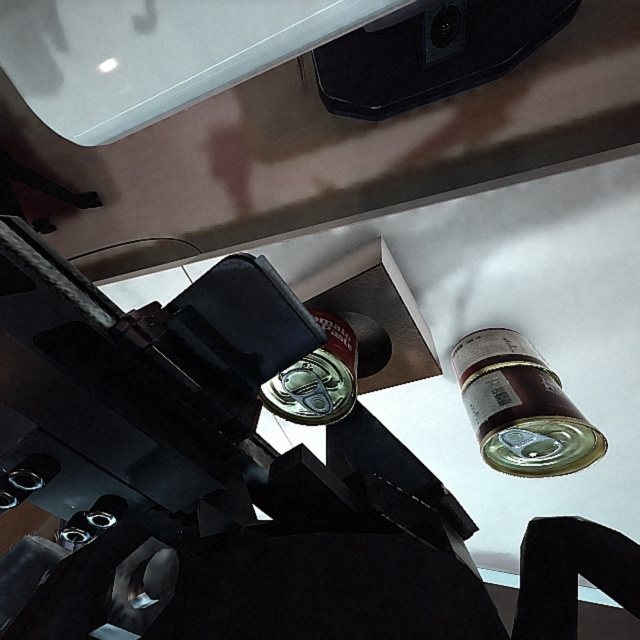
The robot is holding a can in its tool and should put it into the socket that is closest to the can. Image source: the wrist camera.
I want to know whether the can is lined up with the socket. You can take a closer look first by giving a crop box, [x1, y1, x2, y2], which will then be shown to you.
[200, 250, 420, 470]
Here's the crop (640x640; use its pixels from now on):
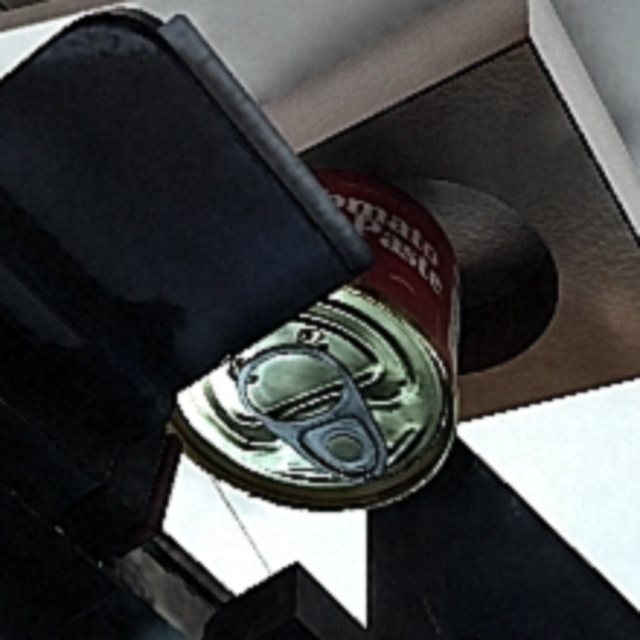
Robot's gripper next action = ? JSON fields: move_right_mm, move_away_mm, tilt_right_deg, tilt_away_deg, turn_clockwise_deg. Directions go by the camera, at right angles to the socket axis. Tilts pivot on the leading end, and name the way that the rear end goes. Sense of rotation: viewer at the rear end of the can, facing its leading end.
{"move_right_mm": 18.8, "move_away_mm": 1.4, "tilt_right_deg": 0, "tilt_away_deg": 6, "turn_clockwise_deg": 0}
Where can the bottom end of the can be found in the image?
(337, 274)
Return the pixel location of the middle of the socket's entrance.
(423, 287)
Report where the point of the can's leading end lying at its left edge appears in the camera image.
(220, 246)
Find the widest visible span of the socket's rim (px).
263 px
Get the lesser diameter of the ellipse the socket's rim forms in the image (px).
194 px
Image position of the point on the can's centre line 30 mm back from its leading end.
(306, 370)
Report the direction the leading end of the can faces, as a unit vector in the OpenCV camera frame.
[0.17, -0.48, 0.86]
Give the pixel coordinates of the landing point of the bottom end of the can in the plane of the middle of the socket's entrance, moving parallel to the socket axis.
(340, 262)
